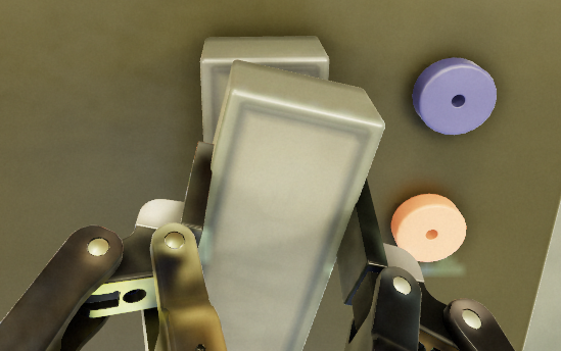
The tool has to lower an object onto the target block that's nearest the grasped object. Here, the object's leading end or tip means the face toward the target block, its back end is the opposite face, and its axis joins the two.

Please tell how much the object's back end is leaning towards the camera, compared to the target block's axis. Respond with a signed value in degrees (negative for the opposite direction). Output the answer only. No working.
1

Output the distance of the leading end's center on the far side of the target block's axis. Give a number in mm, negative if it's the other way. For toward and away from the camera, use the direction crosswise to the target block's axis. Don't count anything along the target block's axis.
0.6

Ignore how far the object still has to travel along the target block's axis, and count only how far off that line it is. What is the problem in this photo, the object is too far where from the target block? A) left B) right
A

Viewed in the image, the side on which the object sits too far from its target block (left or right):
Left

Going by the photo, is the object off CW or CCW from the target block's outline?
It's off 14° CW.

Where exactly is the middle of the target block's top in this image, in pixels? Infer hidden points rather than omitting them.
x=264, y=195

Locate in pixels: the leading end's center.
x=258, y=211

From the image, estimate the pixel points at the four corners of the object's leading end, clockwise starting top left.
x=233, y=57, x=364, y=87, x=278, y=336, x=169, y=316

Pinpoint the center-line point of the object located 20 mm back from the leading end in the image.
x=259, y=245

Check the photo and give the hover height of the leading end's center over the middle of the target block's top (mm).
9.5

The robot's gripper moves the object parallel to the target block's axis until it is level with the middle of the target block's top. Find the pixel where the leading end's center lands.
x=257, y=197
